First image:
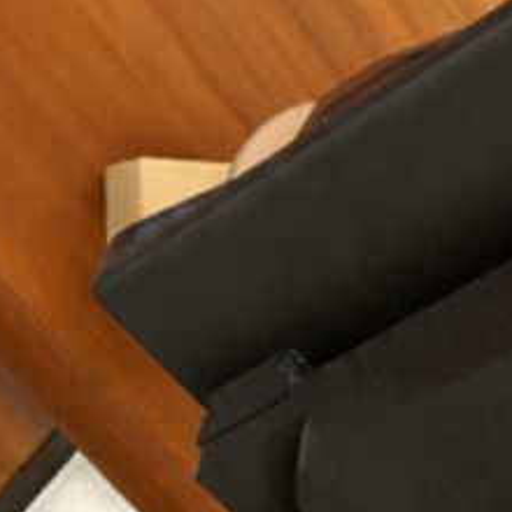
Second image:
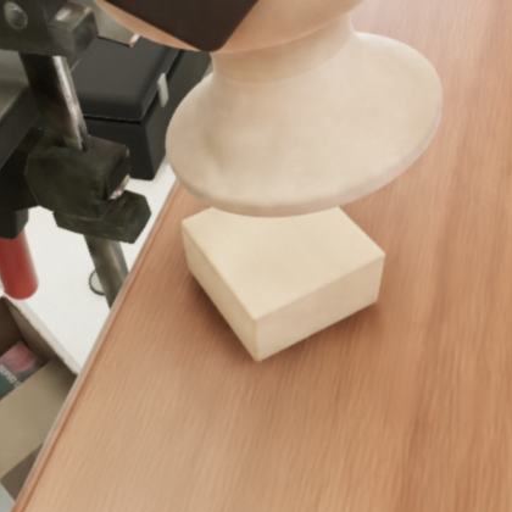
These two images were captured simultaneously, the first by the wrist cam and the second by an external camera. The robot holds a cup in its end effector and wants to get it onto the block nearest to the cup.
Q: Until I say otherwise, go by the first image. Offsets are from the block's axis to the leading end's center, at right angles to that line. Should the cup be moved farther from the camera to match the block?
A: No
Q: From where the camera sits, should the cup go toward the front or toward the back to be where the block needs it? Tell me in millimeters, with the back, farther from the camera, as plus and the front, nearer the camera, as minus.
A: -5.3 mm
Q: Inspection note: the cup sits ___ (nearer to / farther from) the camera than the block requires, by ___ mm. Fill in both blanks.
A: Farther from, 5.3 mm
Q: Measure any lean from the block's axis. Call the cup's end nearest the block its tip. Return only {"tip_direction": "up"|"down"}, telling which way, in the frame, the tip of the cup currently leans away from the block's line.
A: {"tip_direction": "up"}
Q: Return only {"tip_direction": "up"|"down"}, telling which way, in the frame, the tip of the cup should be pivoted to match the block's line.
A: {"tip_direction": "down"}
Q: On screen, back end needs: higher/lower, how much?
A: Higher, 7°
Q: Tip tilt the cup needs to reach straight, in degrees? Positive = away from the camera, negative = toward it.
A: -9°
